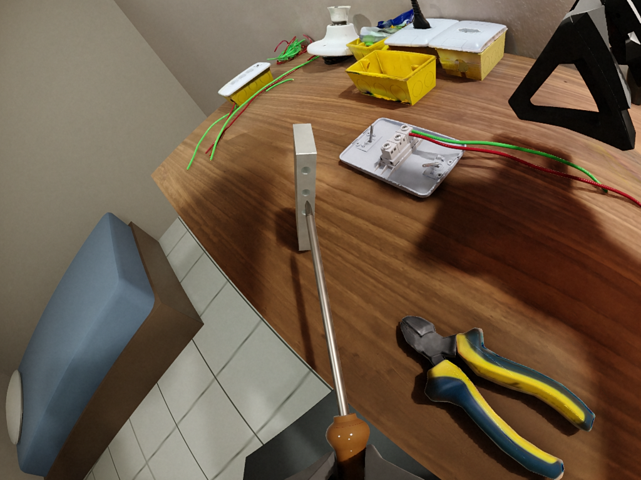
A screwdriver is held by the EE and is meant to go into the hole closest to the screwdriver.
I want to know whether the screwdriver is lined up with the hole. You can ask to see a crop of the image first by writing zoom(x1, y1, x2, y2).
zoom(260, 170, 360, 270)
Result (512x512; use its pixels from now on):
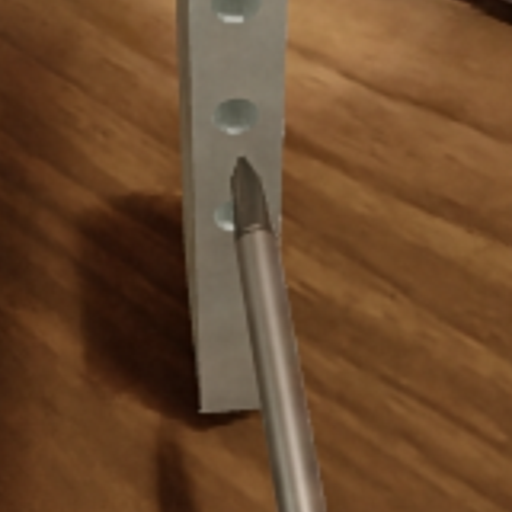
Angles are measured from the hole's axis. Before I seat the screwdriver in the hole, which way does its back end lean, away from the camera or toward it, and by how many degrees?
Away from the camera, by 8 degrees.
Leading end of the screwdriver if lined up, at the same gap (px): [241, 158]
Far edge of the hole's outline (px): [238, 133]
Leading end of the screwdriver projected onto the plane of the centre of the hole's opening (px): [236, 115]
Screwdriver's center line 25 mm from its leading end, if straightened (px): [259, 291]
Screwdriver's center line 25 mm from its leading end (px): [266, 305]
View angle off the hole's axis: 43 degrees
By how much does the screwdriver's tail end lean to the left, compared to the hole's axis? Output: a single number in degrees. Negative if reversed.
-1
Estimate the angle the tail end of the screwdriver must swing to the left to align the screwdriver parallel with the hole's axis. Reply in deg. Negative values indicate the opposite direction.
1
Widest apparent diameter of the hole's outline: 48 px
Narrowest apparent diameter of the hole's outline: 35 px
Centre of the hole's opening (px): [235, 116]
